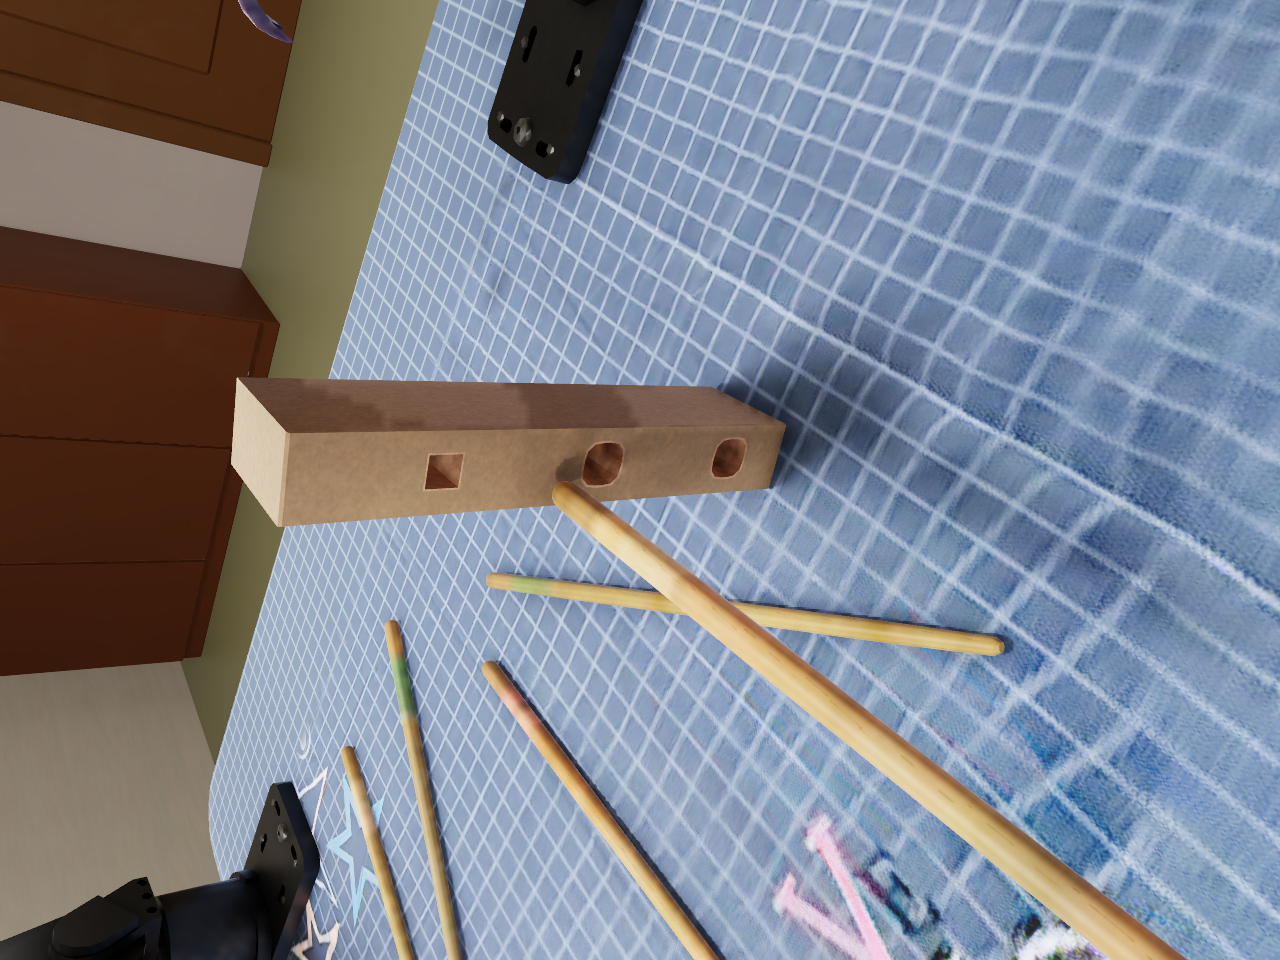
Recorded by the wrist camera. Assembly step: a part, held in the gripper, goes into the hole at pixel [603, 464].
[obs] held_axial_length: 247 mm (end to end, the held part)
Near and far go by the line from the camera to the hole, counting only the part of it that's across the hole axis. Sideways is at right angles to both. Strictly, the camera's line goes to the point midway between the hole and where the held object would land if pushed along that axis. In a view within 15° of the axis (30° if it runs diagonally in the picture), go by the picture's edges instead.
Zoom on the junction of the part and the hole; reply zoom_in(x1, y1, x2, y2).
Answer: zoom_in(390, 320, 650, 580)
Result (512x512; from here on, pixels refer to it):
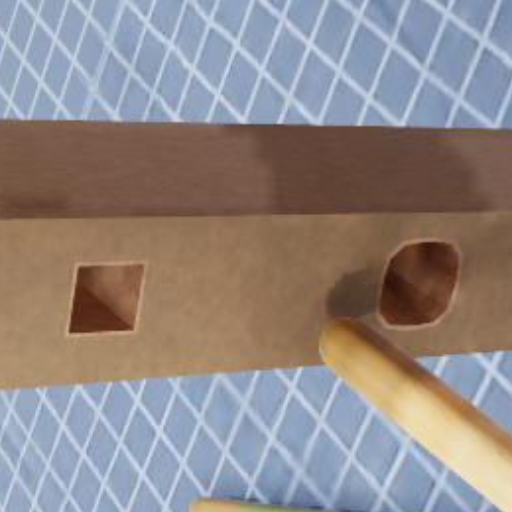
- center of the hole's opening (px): (419, 284)
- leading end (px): (335, 335)
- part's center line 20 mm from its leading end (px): (417, 400)
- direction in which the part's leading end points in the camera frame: [-0.57, -0.40, 0.72]
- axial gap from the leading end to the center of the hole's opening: 8.3 mm
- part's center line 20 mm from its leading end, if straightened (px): (420, 399)
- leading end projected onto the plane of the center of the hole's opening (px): (302, 310)
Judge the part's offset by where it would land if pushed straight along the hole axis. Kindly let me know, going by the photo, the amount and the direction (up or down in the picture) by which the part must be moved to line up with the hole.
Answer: Up, 12.3 mm
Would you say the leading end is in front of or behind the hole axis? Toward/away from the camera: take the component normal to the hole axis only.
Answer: in front
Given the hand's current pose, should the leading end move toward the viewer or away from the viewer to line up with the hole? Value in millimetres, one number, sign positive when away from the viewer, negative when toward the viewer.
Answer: 14.6
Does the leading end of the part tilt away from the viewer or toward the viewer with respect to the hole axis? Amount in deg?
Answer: 0.8° away
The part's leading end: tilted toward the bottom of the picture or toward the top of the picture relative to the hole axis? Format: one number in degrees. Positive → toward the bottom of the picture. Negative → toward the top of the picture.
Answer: -1.0
